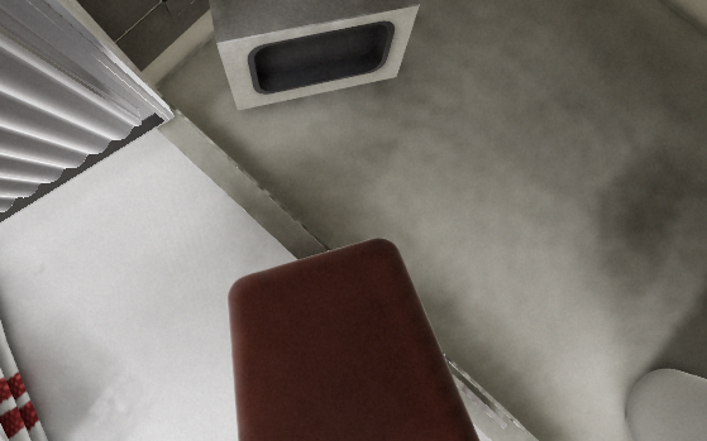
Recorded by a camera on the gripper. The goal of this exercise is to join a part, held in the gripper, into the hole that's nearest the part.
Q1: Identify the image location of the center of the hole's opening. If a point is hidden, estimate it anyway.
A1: [321, 60]

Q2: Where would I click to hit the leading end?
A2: [313, 269]

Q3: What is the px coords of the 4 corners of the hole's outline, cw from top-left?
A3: [251, 49], [391, 21], [379, 69], [260, 94]

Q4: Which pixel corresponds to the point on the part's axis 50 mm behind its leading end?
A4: [350, 420]

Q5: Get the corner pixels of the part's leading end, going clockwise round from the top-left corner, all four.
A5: [231, 275], [383, 231], [385, 264], [252, 303]

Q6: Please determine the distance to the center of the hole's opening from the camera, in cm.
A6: 20.6 cm

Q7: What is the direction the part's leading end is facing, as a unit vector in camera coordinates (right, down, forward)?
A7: [-0.21, -0.69, 0.69]

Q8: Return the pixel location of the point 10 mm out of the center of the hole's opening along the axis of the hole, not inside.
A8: [326, 75]

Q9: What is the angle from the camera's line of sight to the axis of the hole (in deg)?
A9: 54°

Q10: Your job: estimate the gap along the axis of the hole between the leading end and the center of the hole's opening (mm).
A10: 97.9 mm

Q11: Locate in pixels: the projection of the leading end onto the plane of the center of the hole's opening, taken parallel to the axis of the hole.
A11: [266, 73]

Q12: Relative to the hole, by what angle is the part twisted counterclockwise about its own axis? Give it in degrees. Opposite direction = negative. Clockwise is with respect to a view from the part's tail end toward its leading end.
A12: 6

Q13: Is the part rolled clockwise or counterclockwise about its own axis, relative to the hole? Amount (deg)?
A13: Counterclockwise, 6°

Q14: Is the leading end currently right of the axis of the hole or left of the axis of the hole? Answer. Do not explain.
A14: Left

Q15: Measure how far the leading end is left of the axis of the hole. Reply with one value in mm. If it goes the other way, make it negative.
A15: 28.8

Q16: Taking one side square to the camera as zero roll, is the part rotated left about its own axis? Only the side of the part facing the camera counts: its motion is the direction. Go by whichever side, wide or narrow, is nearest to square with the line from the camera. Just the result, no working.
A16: Yes

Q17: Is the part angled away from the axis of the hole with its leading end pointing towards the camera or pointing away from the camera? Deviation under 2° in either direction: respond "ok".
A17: Away

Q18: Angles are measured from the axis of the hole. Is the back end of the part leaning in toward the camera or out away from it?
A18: toward

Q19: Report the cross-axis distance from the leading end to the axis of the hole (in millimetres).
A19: 28.9 mm
